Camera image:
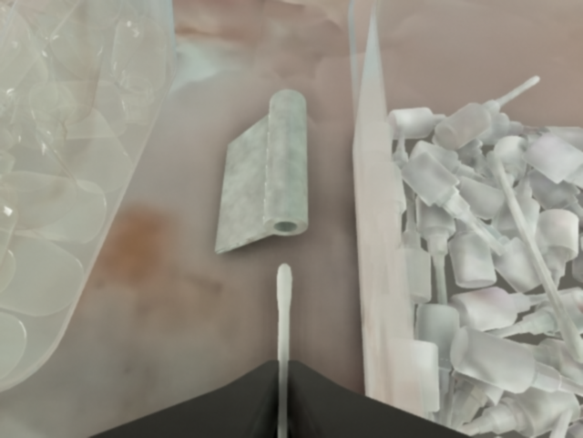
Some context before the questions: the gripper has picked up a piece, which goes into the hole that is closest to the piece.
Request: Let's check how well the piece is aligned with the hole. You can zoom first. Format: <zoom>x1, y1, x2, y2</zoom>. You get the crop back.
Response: <zoom>190, 170, 420, 400</zoom>
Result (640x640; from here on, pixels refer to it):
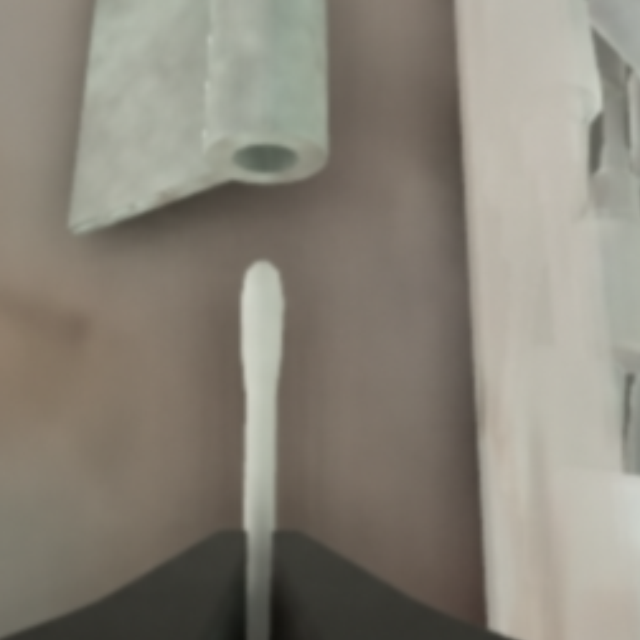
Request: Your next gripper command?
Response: Tilt the piece's rear end 8° closer to the camera, pivoting on its leading end. Move the piece 3.4 mm closer to the camera. Then push it straight in.
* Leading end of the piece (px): [262, 262]
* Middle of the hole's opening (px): [265, 159]
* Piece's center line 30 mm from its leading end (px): [258, 591]
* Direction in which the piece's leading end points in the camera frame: [0.00, -0.95, 0.32]
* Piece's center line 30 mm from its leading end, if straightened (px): [256, 595]
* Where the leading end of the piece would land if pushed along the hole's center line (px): [264, 172]
